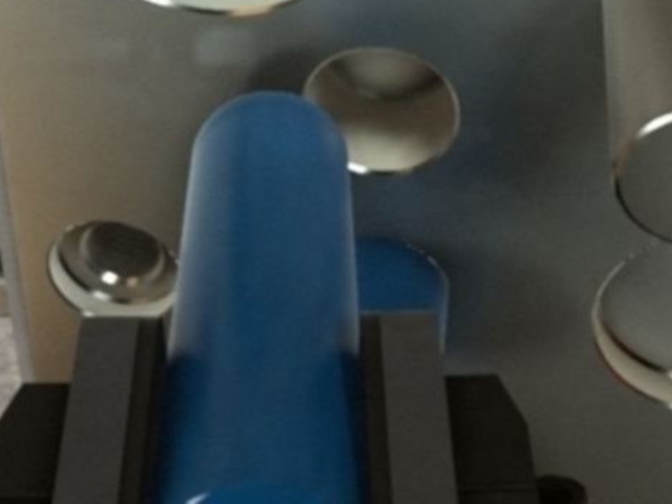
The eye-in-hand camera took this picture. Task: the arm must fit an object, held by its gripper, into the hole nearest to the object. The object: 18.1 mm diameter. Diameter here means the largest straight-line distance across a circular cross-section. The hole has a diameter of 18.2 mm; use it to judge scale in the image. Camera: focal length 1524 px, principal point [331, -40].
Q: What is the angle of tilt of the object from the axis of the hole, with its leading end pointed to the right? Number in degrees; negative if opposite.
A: -7

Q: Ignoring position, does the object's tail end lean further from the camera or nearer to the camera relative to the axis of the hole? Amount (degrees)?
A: Nearer, 10 degrees
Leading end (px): [270, 157]
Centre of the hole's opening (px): [379, 112]
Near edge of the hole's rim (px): [394, 51]
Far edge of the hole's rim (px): [365, 170]
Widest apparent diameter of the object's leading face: 156 px
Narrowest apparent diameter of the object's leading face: 134 px
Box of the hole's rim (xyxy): [305, 49, 455, 172]
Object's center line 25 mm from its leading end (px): [266, 283]
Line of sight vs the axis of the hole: 37 degrees
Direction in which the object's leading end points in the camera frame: [-0.02, -0.39, 0.92]
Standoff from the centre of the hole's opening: 10.5 mm
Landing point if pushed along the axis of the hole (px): [284, 103]
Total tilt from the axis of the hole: 12 degrees
